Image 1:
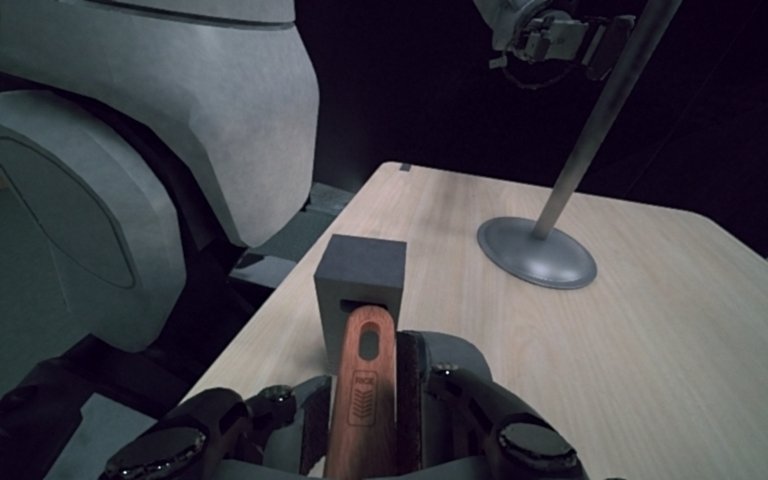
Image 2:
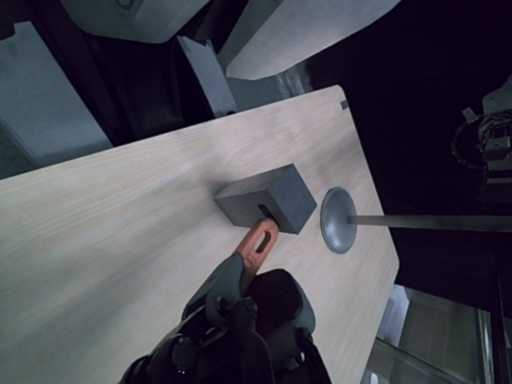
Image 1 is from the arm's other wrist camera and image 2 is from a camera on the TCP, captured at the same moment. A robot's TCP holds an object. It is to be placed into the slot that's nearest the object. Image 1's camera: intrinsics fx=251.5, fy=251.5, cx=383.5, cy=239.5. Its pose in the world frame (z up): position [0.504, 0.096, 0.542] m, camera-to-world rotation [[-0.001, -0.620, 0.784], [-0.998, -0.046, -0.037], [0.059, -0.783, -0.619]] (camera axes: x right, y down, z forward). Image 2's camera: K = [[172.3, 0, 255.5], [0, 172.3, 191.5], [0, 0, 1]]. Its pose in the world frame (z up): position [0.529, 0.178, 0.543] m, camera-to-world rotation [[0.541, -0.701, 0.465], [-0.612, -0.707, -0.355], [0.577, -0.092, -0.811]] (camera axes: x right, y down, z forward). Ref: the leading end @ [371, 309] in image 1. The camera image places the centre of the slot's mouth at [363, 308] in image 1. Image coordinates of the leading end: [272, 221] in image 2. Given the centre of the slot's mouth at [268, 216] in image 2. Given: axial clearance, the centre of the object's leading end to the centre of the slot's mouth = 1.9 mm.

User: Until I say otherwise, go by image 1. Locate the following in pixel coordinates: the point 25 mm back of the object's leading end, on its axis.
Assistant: [368, 353]
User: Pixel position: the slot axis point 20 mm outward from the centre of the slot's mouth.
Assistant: [356, 341]
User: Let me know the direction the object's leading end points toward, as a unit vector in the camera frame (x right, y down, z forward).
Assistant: [0.02, -0.64, 0.77]
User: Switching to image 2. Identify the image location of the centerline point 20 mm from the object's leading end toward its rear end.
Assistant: [260, 240]
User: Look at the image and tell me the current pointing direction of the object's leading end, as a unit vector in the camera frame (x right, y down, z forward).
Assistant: [0.57, -0.69, 0.46]
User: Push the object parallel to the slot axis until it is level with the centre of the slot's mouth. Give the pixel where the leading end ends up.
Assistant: [273, 220]
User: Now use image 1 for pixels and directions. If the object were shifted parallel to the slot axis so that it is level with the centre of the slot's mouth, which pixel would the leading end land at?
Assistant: [372, 306]
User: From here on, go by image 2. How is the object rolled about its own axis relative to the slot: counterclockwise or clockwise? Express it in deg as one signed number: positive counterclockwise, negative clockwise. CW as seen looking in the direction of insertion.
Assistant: -0.1
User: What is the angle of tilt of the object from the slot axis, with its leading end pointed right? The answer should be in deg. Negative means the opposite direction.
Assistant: -3.7
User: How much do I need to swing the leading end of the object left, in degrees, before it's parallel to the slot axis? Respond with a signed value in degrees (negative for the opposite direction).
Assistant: -3.7
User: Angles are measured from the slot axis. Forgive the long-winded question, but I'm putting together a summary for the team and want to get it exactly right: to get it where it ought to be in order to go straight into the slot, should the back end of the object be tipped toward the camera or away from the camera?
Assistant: Toward
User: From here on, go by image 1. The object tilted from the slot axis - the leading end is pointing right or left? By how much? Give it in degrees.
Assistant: 5.1° left
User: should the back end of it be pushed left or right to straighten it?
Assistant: left
